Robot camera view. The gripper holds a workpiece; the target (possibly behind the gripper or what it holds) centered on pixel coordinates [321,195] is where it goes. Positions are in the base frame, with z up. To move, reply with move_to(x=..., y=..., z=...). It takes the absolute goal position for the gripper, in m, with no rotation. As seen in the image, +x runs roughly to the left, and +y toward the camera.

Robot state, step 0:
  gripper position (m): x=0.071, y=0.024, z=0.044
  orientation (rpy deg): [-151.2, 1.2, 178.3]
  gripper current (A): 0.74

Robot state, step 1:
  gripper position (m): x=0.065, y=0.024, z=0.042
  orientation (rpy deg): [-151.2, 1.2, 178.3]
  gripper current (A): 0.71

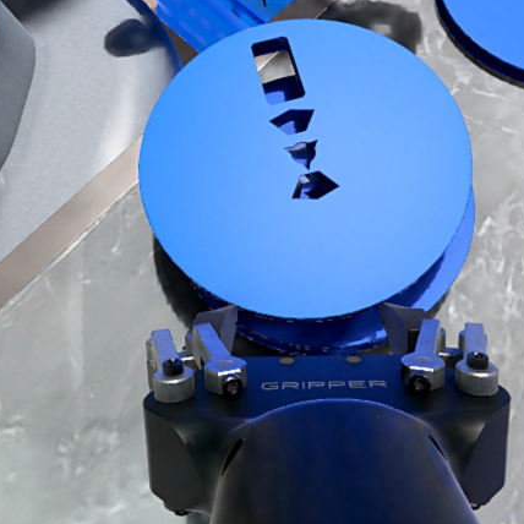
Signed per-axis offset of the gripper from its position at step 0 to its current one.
x=-0.006, y=0.000, z=-0.002
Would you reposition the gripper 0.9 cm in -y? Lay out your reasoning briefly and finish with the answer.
Now at x=0.065, y=0.024, z=0.042
Move by x=0.000, y=-0.009, z=0.000
x: 0.065 + 0.000 = 0.065
y: 0.024 - 0.009 = 0.015
z: 0.042 + 0.000 = 0.042
So: move_to(x=0.065, y=0.015, z=0.042)
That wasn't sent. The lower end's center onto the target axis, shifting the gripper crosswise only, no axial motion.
move_to(x=0.055, y=0.035, z=0.042)
